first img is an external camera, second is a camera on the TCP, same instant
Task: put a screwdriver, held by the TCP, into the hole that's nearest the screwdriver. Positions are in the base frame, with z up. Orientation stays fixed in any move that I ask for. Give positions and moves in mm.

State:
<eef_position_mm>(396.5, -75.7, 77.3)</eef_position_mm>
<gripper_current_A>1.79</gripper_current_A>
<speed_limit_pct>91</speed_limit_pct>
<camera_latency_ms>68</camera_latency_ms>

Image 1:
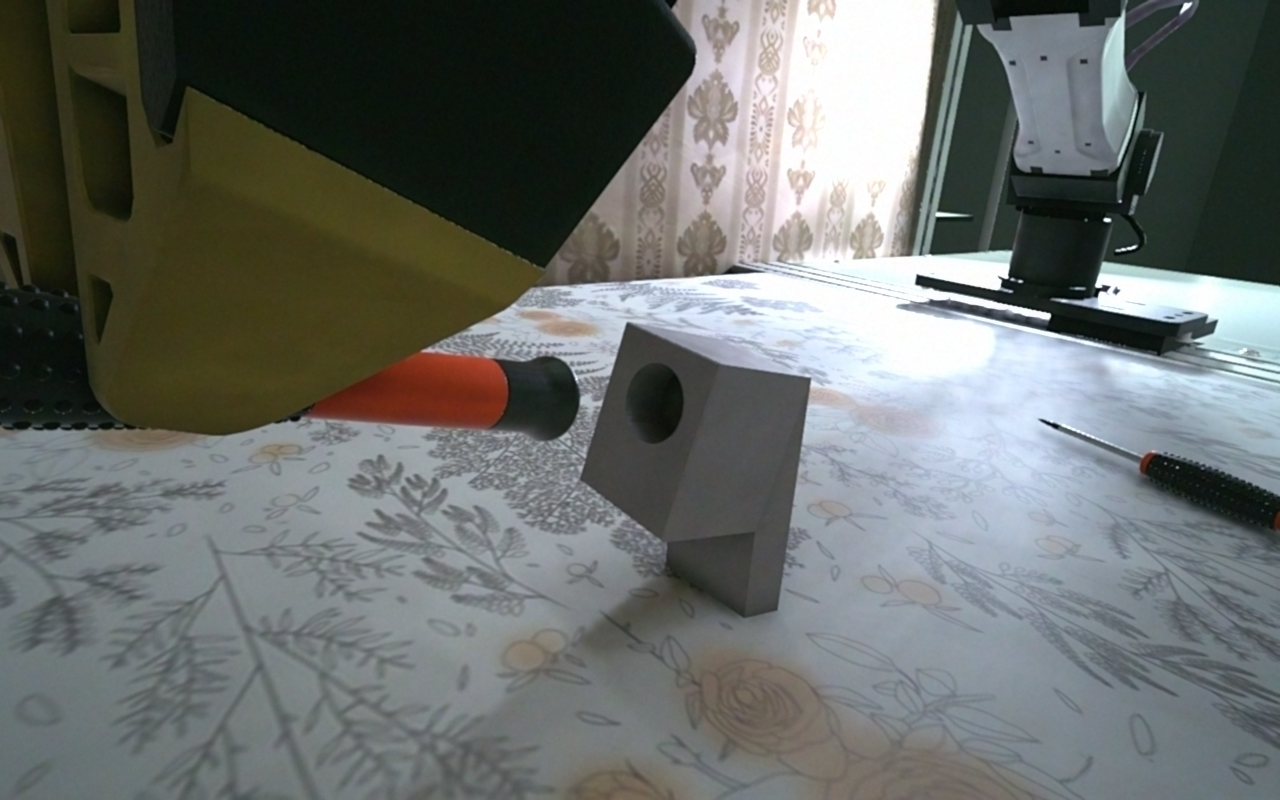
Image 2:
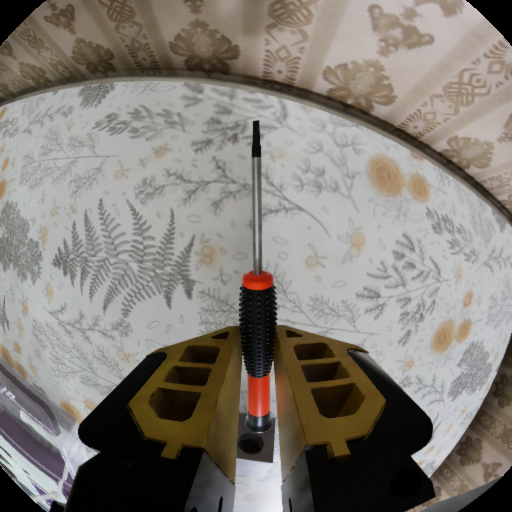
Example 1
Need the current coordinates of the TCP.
(396.5, -75.7, 77.3)
